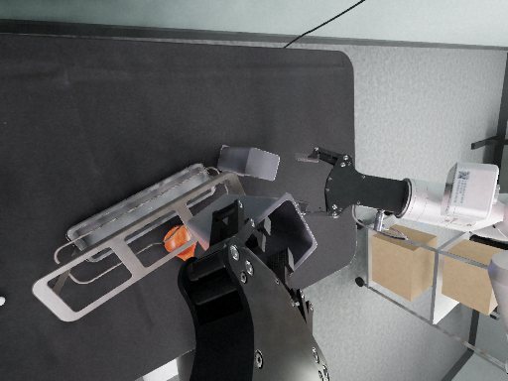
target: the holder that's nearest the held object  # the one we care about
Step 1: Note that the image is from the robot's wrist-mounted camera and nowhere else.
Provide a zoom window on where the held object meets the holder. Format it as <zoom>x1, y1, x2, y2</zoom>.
<zoom>130, 110, 310, 290</zoom>
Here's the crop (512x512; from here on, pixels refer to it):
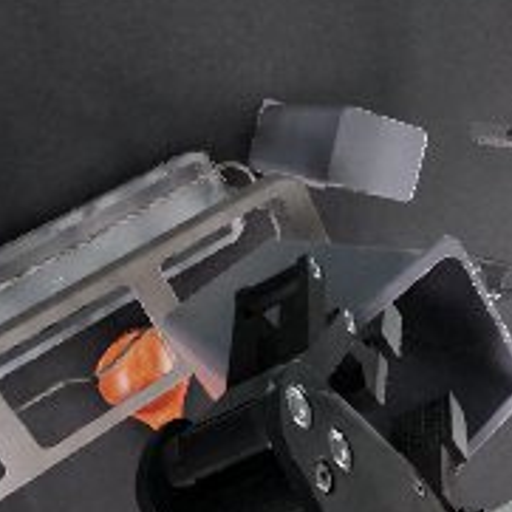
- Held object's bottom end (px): [247, 318]
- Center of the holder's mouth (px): [242, 270]
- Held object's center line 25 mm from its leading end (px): [270, 328]
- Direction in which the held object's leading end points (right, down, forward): [-0.47, -0.03, 0.88]

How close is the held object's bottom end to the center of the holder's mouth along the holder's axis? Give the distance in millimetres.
Can't tell exactly at this size: probably 24 to 54 mm. A closer look would help.
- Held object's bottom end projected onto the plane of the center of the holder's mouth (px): [223, 297]
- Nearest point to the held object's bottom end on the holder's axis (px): [269, 288]

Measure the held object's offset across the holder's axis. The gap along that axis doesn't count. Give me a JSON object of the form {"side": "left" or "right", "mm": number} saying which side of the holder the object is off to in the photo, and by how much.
{"side": "left", "mm": 9.4}

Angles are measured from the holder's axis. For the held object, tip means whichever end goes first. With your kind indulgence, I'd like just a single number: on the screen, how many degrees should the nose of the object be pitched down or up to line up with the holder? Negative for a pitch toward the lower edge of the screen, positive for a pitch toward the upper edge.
+8°

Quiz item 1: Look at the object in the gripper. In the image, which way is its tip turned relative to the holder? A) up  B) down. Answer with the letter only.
B

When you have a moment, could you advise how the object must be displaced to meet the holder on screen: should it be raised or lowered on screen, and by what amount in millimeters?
Raised, 11.3 mm

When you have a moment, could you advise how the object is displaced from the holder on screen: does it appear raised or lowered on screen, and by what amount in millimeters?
Lowered, 11.3 mm

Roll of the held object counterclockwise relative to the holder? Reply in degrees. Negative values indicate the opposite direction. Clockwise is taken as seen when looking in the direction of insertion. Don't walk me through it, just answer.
4
